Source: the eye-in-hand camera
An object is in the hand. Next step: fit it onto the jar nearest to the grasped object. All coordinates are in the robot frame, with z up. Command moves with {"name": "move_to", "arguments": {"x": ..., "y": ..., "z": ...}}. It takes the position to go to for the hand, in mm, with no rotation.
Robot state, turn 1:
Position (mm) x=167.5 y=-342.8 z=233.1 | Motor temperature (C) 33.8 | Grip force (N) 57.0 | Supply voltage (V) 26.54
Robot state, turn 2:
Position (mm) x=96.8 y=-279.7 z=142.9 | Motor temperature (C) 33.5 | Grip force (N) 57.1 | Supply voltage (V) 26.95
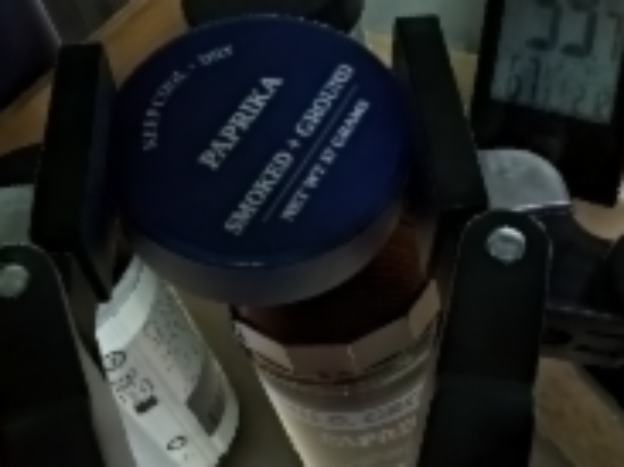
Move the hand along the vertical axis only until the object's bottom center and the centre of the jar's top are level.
{"name": "move_to", "arguments": {"x": 96.8, "y": -279.7, "z": 118.6}}

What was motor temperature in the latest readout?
33.5 C
